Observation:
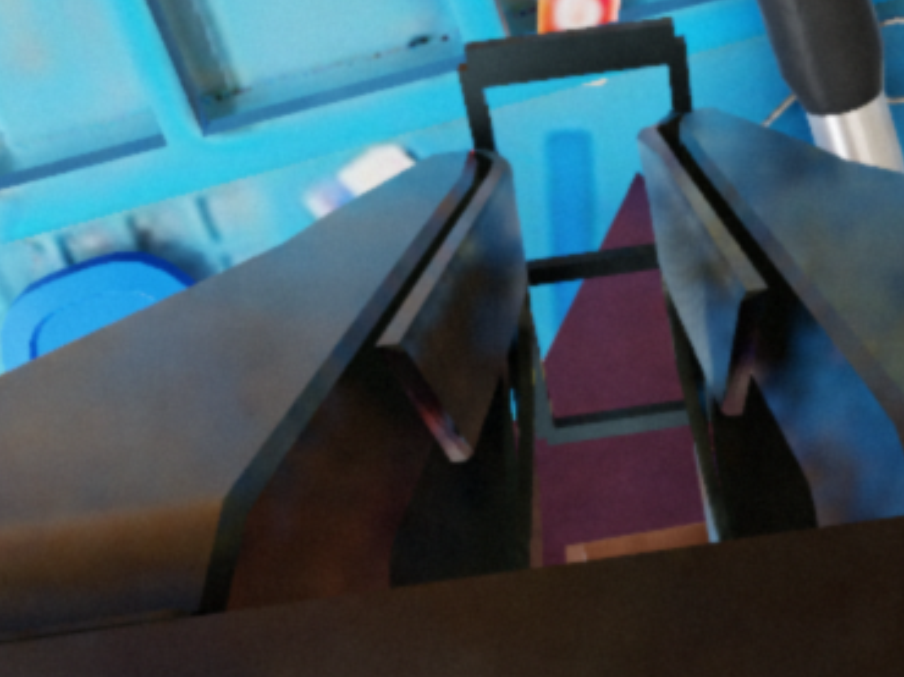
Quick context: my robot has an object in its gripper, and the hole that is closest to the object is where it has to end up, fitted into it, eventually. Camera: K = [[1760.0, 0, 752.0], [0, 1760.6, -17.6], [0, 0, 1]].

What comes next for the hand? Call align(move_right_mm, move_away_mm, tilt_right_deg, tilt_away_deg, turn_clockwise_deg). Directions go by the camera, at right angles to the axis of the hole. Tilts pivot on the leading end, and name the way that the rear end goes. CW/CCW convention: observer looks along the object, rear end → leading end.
align(2.7, 3.7, -1, 0, -1)
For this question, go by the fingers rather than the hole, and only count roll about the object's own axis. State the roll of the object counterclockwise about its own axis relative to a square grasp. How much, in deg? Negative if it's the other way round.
-1
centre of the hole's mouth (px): [683, 537]
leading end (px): [630, 428]
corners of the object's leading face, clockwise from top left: [538, 435], [721, 409], [723, 420], [538, 447]
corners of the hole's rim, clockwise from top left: [583, 544], [780, 510], [784, 530], [584, 565]
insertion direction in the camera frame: [0.11, 0.92, 0.37]
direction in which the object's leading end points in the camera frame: [0.10, 0.93, 0.37]
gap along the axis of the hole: 14 mm
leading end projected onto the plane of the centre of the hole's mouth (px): [655, 574]
